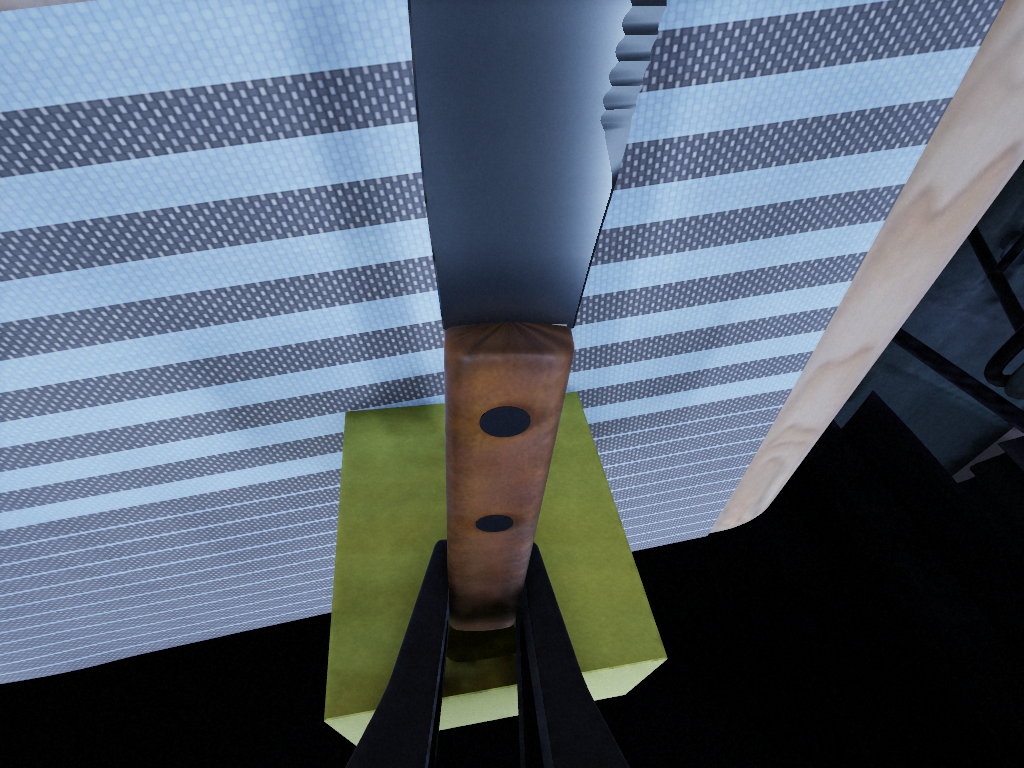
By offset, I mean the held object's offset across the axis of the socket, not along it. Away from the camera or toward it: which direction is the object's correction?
Toward the camera.
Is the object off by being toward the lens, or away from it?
Away from the lens, 2 mm.
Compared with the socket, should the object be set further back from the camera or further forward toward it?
Further forward
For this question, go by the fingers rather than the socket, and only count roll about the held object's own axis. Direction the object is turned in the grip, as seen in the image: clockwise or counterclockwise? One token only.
counterclockwise
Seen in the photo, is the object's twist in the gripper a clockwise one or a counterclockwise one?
It's a counterclockwise twist.
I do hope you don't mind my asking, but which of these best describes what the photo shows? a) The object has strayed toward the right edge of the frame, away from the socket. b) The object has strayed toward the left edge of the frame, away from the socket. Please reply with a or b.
b
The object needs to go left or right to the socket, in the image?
Right
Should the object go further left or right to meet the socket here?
right
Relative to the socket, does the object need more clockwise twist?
No.
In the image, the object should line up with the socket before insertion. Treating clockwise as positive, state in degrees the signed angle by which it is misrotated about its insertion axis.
+6°
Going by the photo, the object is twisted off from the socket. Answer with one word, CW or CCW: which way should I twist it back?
CCW
